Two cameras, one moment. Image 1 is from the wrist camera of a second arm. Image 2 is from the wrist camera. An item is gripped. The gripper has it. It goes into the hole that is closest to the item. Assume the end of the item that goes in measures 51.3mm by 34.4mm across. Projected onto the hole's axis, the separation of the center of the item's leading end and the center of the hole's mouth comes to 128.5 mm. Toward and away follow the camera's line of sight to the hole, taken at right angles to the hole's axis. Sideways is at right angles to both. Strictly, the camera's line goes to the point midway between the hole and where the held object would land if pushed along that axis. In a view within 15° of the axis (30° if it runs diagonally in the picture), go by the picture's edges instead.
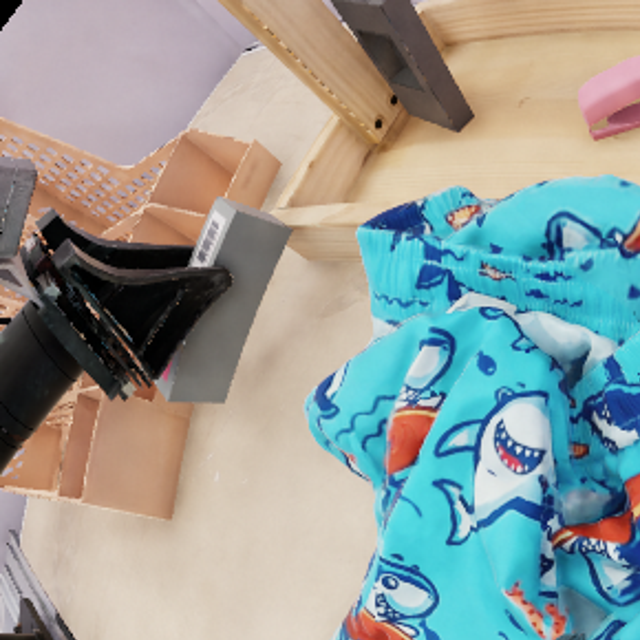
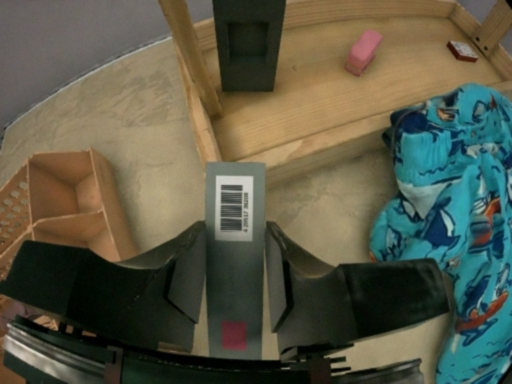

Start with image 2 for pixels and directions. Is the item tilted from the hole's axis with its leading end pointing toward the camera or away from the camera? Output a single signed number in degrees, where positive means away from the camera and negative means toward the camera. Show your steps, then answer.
If it were straight, the item would be seen about 67° from end-on
It's seen about 81° from end-on
Its tail end leans 81 - 67 = 14° away from the camera, so its leading end points toward the camera
So: -14
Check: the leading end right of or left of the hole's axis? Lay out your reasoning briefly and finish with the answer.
Leading end at (237,168), hole at (247,44)
Gap along the axis ≈ 128.5 mm
Pushed straight in, it lands at (241,45)
Its miss has a component of 5.3 px left
Scale that way ≈ 1.06 px/mm
Offset = 5.3 / 1.06 = 5.0 mm
So: Left
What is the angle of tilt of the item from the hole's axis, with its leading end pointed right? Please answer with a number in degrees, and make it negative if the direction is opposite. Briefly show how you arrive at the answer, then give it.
Leading end at (237,168)
50 mm back along its center line: (235,243)
If it were straight, that would be at (236,244)
The difference has a component of 1.3 px left
At about 1.56 px/mm, that's 1.3 / 1.56 = 0.8 mm
Its tail end leans asin(0.8 / 50) = 1° that way, so its leading end points right
So: 1
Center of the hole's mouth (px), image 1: (390,60)
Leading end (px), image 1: (255,212)
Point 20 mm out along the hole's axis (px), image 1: (368,81)
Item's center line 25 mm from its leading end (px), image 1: (238,248)
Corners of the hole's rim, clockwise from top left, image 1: (356,30), (389,37), (423,90), (391,80)
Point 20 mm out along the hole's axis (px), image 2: (246,57)
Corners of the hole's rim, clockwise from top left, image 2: (225,21), (269,21), (265,64), (228,64)
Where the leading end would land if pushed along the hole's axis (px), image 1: (386,60)
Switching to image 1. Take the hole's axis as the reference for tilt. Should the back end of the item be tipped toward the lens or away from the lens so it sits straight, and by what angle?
Toward the lens, 9°
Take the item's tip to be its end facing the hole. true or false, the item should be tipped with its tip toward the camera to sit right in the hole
false
